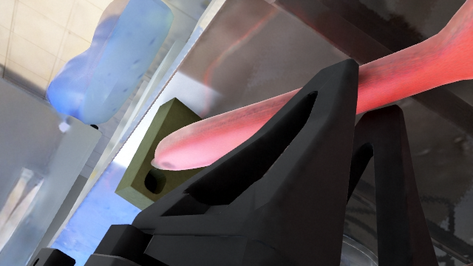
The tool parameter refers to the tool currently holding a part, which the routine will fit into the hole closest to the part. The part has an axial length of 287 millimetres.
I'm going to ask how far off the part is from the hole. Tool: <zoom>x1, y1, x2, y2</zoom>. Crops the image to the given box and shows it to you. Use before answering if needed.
<zoom>120, 120, 220, 220</zoom>
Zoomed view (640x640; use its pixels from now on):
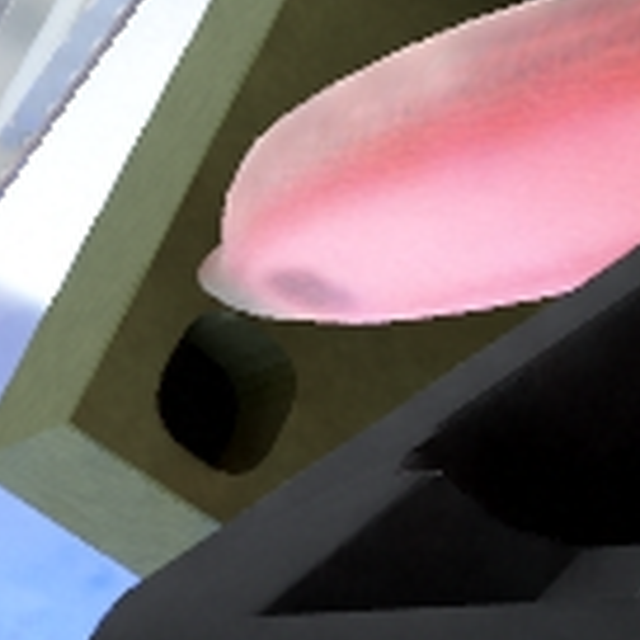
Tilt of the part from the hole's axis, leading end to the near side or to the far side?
far side
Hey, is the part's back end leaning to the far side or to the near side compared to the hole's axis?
near side
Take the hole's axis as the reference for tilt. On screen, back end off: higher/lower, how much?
Lower, 2.2°
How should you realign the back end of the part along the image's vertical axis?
Tilt it up
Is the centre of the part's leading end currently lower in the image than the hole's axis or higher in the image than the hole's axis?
higher
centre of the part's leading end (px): [221, 275]
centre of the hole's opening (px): [227, 391]
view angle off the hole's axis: 33.8°
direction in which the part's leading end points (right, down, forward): [-0.58, 0.21, 0.79]
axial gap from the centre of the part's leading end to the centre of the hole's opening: 3.1 mm
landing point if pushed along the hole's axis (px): [204, 283]
